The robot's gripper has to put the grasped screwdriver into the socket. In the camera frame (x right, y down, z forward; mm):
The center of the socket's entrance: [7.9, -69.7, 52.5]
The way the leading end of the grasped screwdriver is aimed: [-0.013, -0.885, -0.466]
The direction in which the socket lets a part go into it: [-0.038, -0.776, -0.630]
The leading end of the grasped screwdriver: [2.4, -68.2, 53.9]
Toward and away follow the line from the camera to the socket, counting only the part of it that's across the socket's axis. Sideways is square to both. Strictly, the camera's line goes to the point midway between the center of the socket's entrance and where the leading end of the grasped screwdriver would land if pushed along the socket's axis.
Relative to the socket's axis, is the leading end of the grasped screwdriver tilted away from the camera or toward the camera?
away
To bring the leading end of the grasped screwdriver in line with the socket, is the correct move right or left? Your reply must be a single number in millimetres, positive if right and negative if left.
5.5
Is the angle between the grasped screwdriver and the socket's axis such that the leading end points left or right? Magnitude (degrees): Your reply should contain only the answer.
1° right
